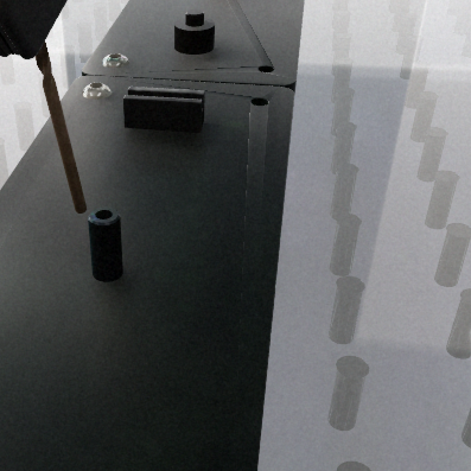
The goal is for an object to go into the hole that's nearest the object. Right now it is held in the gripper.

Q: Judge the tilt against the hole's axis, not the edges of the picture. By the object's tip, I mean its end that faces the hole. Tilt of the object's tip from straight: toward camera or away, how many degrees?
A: Away, 9°

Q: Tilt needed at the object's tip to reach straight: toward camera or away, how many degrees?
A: Toward, 9°

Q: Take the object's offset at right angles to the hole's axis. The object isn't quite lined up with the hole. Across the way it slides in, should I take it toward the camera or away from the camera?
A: away

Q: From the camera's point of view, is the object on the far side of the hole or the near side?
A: The near side

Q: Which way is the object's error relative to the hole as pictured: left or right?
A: Left

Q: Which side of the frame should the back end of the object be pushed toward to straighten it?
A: Right

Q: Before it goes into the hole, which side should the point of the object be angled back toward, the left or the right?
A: It should be angled back toward the left.

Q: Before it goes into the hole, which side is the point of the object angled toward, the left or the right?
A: It's angled toward the right.
